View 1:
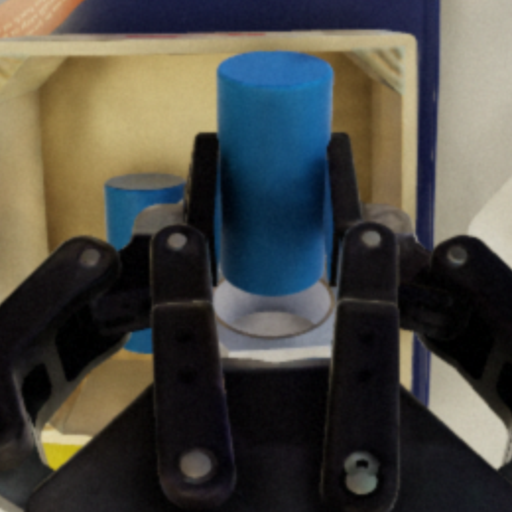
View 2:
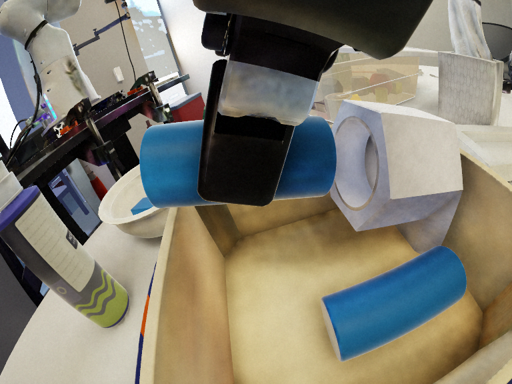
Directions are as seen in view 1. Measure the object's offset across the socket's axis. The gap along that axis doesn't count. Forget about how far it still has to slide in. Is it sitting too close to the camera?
Yes
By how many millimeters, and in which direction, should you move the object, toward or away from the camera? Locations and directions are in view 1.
3.5 mm away from the camera
